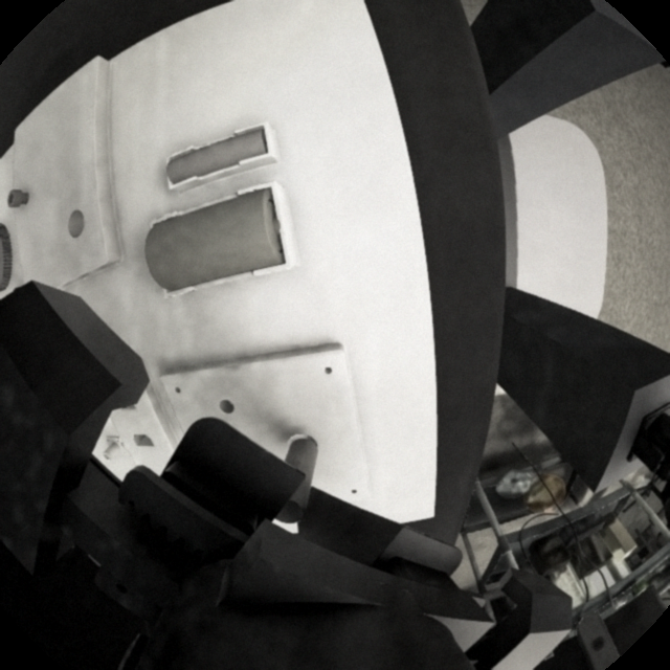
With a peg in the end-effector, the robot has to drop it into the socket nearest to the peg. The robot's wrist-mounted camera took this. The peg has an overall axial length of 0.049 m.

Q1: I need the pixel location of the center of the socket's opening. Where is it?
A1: (302,445)
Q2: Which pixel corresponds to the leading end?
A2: (304,449)
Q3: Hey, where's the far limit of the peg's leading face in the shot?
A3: (301,460)
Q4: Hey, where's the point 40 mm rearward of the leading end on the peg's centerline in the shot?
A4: (289,498)
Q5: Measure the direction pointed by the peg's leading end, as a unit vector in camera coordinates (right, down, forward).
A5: [0.07, -0.21, 0.98]
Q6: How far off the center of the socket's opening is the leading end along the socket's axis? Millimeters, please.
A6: 8 mm
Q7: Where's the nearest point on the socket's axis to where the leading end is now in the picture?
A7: (301,454)
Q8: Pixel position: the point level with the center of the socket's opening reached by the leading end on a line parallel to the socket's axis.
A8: (305,441)
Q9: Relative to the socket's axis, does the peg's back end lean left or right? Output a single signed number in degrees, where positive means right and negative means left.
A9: -4
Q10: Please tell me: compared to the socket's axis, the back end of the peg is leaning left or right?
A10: left
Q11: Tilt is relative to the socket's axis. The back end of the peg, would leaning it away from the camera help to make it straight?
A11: Yes
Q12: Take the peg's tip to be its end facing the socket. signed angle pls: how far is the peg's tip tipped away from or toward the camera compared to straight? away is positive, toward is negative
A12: +5°
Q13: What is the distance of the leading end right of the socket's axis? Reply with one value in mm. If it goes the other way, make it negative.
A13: 1
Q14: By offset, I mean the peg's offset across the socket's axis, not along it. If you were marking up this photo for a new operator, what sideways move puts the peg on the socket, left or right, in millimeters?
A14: Left, 1 mm
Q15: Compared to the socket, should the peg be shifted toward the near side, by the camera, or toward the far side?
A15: Toward the far side, 4 mm.
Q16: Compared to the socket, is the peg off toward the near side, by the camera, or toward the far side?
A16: Toward the near side, 4 mm.
